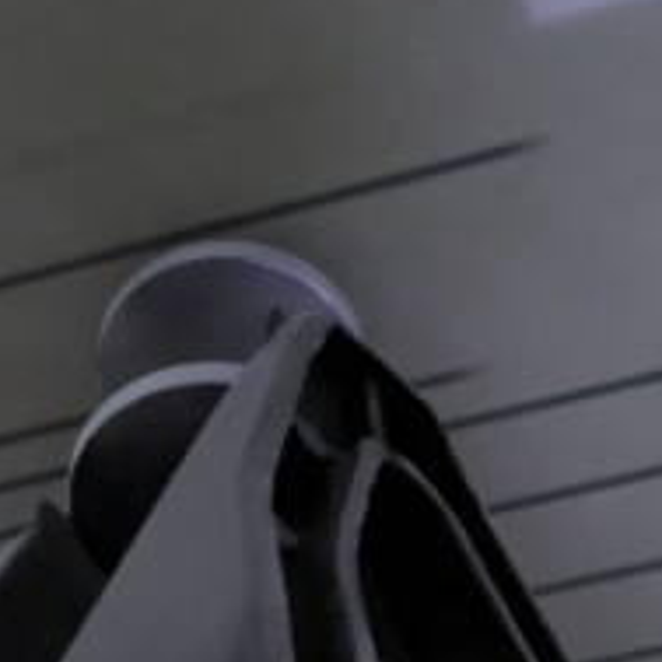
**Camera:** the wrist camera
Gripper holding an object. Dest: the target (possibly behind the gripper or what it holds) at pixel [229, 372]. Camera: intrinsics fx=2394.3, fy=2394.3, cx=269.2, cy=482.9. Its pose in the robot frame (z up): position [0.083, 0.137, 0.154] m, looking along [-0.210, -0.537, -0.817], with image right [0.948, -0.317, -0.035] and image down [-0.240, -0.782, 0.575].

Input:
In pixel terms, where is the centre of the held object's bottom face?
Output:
(219, 478)

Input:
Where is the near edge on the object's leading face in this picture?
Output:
(230, 355)

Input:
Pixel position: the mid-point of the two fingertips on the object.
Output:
(222, 485)

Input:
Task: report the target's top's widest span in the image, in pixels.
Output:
270 px

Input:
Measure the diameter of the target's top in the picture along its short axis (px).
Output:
225 px

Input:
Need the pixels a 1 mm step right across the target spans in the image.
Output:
13.5

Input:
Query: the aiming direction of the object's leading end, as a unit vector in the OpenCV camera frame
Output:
[0.03, -0.59, 0.81]

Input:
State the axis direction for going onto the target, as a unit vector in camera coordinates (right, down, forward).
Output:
[0.03, -0.58, 0.82]

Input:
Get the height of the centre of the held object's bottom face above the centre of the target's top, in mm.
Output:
18.2 mm

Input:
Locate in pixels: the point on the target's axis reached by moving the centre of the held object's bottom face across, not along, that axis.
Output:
(216, 516)

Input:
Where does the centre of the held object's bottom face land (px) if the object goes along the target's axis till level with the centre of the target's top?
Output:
(232, 335)

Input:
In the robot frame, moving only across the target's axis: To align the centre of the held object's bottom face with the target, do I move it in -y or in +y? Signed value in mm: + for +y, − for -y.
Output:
-2.9

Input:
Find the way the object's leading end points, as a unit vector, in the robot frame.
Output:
[0.00, 0.02, -1.00]

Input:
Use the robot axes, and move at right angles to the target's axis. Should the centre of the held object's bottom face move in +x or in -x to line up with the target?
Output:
-x

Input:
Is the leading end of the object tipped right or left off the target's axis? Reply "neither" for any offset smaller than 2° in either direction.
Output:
neither

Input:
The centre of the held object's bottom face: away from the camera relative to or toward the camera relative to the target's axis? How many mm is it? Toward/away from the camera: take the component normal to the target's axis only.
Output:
Toward, 3.2 mm
